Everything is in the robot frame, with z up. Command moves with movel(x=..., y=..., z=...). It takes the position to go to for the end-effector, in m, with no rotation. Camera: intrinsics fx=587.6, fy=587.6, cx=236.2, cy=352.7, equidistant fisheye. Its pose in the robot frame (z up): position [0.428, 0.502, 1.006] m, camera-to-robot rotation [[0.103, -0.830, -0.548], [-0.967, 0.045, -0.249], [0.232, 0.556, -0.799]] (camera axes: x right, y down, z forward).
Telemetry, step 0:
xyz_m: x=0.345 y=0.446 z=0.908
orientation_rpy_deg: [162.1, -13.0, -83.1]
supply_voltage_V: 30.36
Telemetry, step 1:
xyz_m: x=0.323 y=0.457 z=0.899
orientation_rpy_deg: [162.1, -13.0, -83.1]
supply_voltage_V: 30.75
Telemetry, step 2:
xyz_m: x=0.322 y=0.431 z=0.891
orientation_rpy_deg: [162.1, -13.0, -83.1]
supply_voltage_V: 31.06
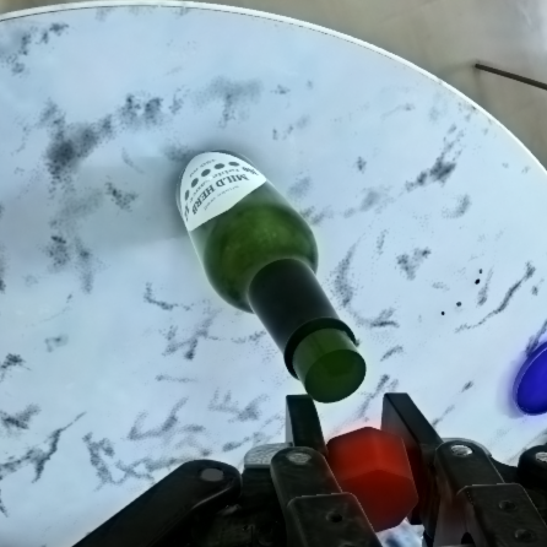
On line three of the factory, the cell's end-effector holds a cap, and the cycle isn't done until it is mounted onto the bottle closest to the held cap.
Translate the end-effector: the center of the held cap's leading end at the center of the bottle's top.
movel(x=0.322, y=0.424, z=0.854)
